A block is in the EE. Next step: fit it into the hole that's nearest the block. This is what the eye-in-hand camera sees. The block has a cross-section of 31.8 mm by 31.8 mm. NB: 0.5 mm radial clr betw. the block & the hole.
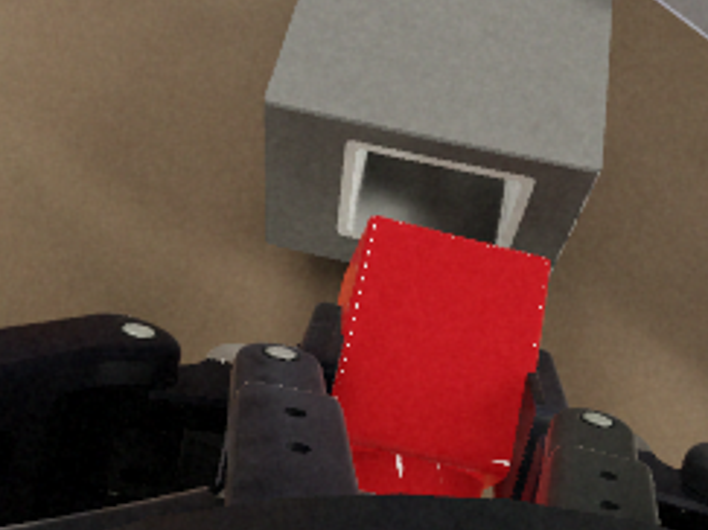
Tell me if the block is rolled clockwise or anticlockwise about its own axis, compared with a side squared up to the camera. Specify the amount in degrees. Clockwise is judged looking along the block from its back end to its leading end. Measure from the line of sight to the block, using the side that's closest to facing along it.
9° clockwise
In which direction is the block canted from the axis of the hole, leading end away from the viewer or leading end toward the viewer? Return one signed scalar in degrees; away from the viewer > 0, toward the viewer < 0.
-5
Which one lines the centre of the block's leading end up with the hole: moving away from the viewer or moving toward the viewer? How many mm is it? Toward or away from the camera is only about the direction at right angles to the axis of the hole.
16.0 mm away
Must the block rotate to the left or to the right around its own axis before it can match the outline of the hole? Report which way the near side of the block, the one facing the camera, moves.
Left
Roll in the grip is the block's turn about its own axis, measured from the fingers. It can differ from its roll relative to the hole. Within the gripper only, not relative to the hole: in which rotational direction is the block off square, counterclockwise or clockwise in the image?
Clockwise
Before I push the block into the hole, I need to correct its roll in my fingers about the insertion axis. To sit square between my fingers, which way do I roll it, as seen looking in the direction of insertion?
Counterclockwise
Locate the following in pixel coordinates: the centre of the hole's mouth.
[429, 208]
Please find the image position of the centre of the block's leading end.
[441, 269]
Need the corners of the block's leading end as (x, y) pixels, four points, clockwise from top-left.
[371, 212], [553, 258], [500, 315], [343, 277]
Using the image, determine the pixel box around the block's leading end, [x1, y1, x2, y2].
[343, 212, 553, 315]
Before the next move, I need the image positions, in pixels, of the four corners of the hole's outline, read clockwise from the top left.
[356, 148], [523, 182], [493, 261], [347, 231]
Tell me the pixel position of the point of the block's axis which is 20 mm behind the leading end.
[421, 372]
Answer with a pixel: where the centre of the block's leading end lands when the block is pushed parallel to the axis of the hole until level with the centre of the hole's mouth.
[459, 170]
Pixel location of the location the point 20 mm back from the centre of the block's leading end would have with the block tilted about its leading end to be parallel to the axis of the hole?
[422, 369]
